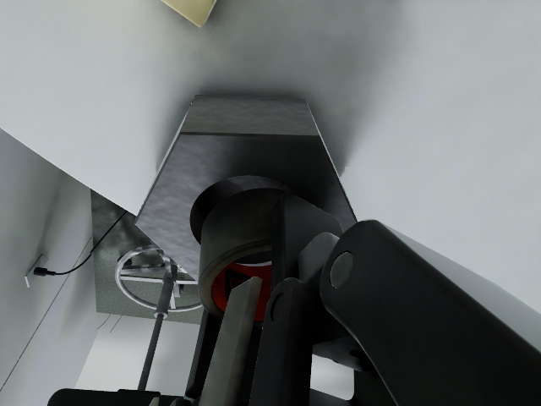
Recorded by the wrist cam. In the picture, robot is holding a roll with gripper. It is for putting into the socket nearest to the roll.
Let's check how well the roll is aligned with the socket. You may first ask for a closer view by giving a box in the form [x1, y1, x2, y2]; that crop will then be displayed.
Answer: [90, 80, 370, 360]
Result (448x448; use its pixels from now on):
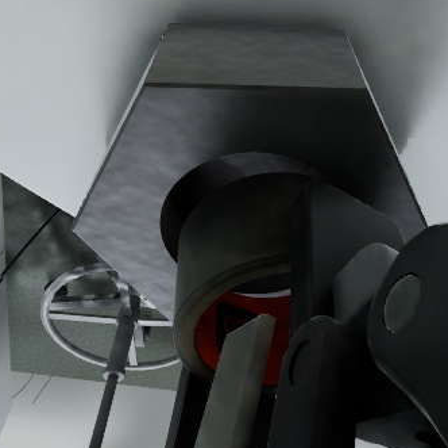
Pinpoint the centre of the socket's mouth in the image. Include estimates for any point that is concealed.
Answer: (255,231)
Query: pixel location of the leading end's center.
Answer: (273,247)
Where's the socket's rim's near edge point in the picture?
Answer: (252,152)
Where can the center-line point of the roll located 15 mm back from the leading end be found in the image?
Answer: (279,293)
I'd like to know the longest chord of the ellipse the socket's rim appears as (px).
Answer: 188 px
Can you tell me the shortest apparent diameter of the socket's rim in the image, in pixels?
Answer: 141 px
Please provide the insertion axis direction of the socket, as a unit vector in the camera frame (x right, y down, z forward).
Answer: [-0.05, -0.62, 0.79]
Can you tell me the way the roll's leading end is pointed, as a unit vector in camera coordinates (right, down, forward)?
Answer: [-0.13, -0.61, 0.78]
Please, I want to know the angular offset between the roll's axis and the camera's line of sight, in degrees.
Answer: 44 deg
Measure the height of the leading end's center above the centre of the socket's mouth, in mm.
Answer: 2.8 mm
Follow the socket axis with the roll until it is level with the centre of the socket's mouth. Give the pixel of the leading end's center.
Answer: (272,239)
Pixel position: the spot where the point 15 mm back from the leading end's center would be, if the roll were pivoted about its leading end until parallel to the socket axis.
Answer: (274,294)
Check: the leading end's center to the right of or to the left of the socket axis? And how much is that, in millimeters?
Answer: right, 4.4 mm
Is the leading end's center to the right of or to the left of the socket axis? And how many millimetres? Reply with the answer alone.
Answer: right, 4.4 mm
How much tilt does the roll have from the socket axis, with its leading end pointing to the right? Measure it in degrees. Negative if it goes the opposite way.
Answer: -4
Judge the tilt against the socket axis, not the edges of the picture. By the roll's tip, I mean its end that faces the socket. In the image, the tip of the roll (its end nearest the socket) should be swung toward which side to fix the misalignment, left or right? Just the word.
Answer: right
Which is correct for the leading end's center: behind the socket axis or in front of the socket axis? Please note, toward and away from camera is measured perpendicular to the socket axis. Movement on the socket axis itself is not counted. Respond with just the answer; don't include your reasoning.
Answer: behind
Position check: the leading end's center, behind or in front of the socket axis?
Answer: behind
